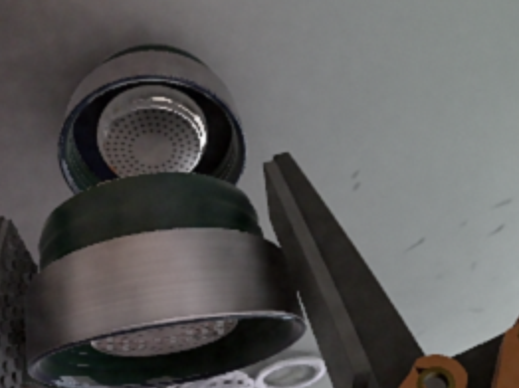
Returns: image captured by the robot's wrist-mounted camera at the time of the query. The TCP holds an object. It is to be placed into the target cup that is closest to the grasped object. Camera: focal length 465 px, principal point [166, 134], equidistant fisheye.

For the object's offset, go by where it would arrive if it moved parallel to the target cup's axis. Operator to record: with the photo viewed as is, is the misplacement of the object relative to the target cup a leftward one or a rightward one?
Leftward
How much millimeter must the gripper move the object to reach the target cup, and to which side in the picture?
1.1 mm to the right
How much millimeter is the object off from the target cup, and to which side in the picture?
1.1 mm to the left
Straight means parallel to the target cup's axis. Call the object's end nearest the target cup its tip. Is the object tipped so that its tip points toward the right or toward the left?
Its tip points toward the left.
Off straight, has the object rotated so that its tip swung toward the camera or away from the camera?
Toward the camera
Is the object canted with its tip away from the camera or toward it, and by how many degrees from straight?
Tip toward the camera, 15°
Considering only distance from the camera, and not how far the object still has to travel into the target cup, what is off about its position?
It is too close to the camera
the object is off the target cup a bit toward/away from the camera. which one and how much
toward, 5.9 mm
